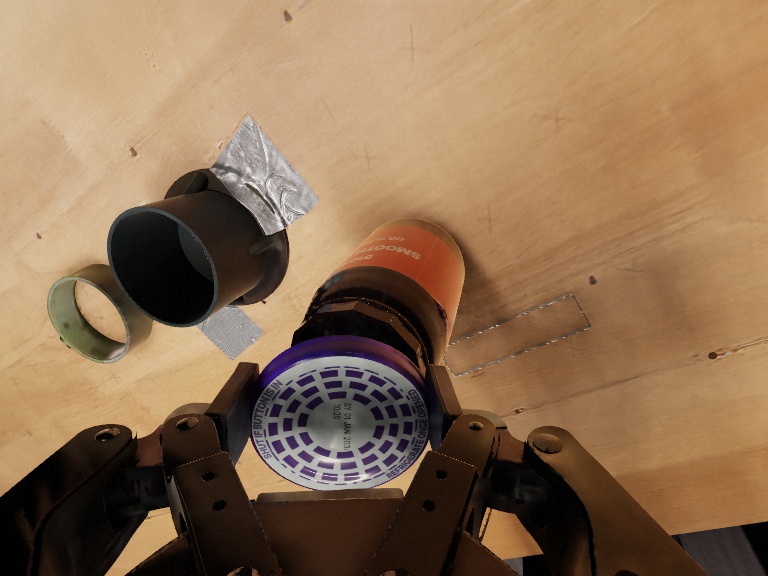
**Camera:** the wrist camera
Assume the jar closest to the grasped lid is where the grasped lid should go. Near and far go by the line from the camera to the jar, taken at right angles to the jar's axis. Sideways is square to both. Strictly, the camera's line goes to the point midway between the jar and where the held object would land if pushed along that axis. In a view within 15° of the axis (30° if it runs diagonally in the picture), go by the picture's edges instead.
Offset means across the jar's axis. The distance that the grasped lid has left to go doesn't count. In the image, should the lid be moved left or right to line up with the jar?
Left
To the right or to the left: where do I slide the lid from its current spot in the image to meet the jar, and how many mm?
To the left, 3.3 mm
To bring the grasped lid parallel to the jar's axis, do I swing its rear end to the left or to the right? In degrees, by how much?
17 degrees left
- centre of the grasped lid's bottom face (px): (342, 411)
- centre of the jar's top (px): (353, 373)
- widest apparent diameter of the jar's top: 141 px
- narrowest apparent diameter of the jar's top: 111 px
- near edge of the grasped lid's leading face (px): (377, 339)
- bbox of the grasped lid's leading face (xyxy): [250, 334, 431, 475]
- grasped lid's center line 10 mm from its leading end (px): (341, 430)
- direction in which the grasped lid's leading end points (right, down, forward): [-0.06, -0.43, 0.90]
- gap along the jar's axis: 23.9 mm
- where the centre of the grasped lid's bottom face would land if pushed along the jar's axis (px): (361, 374)
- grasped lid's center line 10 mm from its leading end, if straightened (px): (332, 429)
